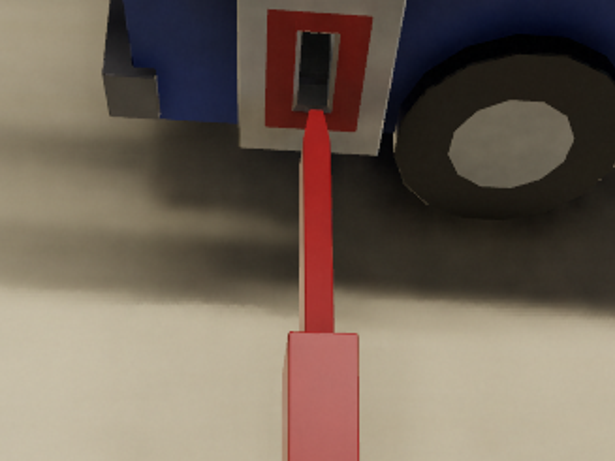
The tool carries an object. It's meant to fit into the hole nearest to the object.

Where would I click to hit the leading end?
[314, 120]
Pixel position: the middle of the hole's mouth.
[315, 74]
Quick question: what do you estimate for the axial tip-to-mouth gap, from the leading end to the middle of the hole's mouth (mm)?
3.1
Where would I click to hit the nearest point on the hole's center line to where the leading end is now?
[314, 91]
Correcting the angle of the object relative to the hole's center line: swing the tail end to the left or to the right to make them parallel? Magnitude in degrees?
1° left
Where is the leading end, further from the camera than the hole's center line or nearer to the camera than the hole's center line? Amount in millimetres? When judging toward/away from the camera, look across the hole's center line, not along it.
5.4 mm further
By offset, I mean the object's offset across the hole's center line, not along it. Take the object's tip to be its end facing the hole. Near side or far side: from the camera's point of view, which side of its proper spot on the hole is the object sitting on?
Far side
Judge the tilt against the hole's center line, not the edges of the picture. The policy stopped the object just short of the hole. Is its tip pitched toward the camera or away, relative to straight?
Its tip is pitched toward the camera.
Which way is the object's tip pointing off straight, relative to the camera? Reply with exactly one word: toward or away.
toward
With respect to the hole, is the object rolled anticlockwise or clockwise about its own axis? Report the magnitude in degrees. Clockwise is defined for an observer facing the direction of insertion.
0°
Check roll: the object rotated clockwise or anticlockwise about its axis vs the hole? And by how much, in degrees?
0°
